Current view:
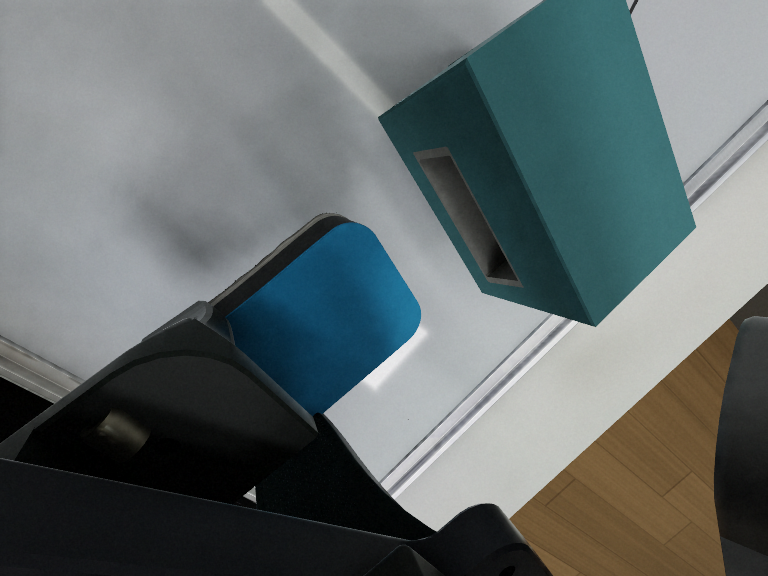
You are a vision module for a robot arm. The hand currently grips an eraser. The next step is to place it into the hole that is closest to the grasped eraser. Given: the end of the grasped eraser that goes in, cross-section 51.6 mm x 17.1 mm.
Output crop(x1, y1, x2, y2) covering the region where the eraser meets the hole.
crop(210, 40, 600, 430)
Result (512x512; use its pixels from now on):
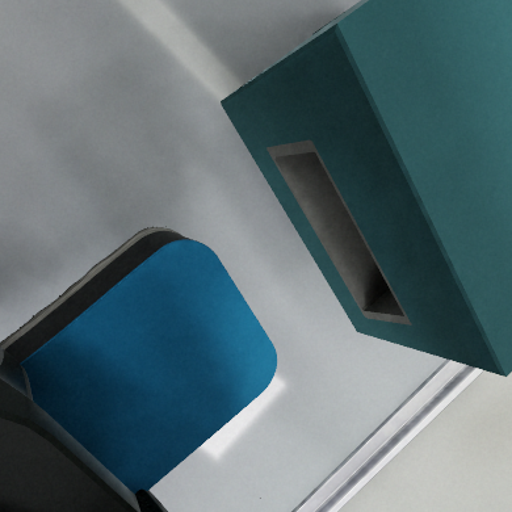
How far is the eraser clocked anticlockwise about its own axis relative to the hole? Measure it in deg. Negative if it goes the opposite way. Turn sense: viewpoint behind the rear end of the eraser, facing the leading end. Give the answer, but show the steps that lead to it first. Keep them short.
Across its leading end, its midline runs from (197, 236) to (265, 341)
Matched to the hole, that would run from (193, 235) to (270, 344)
So it's rolled about 10° clockwise
Answer: -10
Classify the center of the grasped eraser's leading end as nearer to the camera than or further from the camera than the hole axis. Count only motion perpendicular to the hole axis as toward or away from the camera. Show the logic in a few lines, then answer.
Leading end at (233, 292), hole at (340, 239)
Gap along the axis ≈ 33.5 mm
Pushed straight in, it lands at (326, 216)
Its miss has a component of 3.5 px nearer to the camera
Scale that way ≈ 1.7 px/mm
Offset = 3.5 / 1.7 = 2.1 mm
Answer: nearer
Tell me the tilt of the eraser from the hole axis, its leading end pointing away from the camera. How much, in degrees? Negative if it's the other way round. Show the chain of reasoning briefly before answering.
If it were straight, the eraser would be seen about 76° from end-on
It's seen about 77° from end-on
Its rear end leans 77 - 76 = 1° further from the camera, so its leading end points nearer to the camera
Answer: -1
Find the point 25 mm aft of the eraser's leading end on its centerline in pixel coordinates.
(158, 354)
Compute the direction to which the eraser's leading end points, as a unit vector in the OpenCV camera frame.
[0.76, -0.63, 0.17]
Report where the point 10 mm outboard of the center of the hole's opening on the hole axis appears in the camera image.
(314, 261)
